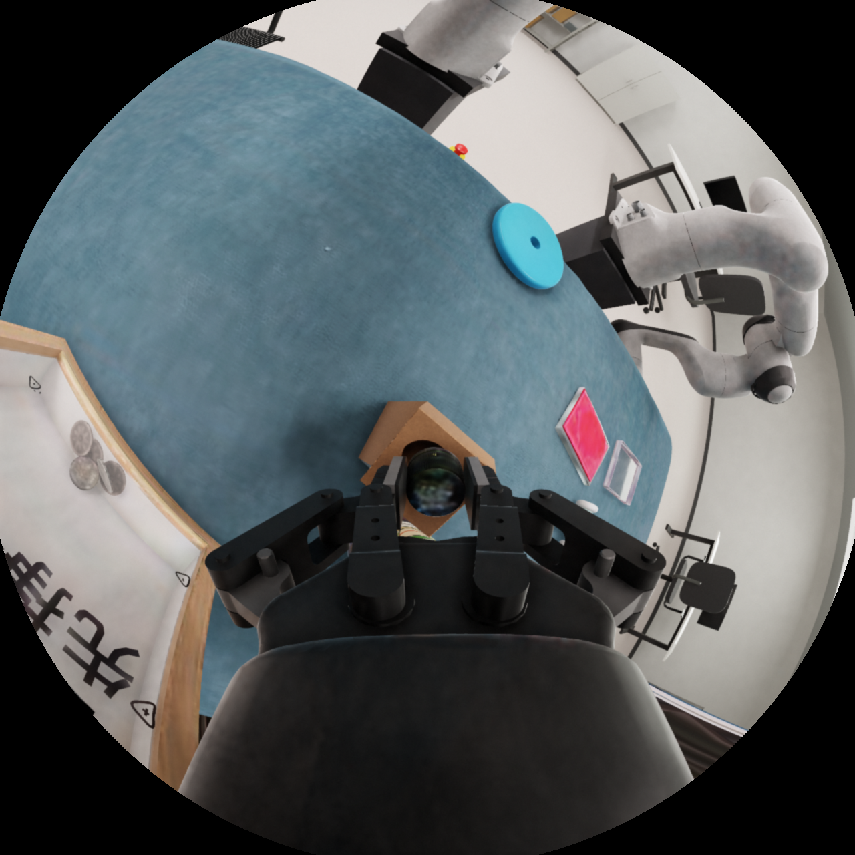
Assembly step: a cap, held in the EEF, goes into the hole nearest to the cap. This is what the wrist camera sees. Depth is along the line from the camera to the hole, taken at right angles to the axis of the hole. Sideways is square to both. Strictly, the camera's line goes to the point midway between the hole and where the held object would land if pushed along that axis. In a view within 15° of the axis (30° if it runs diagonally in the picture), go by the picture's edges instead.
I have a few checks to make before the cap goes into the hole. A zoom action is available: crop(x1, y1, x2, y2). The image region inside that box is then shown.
crop(360, 390, 510, 540)
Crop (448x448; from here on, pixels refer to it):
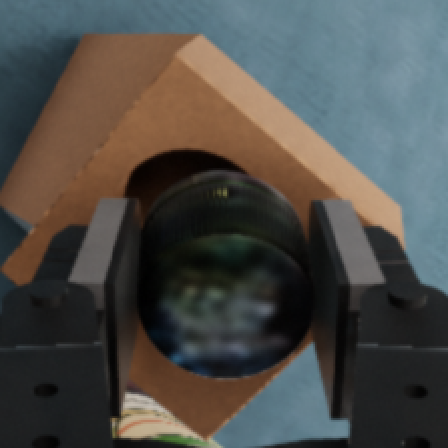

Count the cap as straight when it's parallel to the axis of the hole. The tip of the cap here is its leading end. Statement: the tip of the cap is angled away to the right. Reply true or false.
false

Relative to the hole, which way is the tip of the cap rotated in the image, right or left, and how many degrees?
Left, 14 degrees
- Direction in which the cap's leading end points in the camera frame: [-0.01, -0.42, 0.91]
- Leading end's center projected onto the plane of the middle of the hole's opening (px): (228, 230)
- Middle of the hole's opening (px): (192, 237)
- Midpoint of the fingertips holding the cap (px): (224, 266)
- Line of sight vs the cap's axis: 33 deg

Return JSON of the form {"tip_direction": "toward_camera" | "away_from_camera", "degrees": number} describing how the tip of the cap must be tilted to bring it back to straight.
{"tip_direction": "away_from_camera", "degrees": 7}

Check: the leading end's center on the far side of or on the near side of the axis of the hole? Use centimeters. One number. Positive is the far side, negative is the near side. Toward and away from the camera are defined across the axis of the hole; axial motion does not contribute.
-0.46

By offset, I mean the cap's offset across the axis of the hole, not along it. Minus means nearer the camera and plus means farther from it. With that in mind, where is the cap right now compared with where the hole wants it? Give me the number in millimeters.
-4.6 mm
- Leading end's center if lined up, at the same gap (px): (185, 250)

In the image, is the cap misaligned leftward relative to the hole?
No

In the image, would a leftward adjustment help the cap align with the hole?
Yes
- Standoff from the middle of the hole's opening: 0.69 cm
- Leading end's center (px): (222, 243)
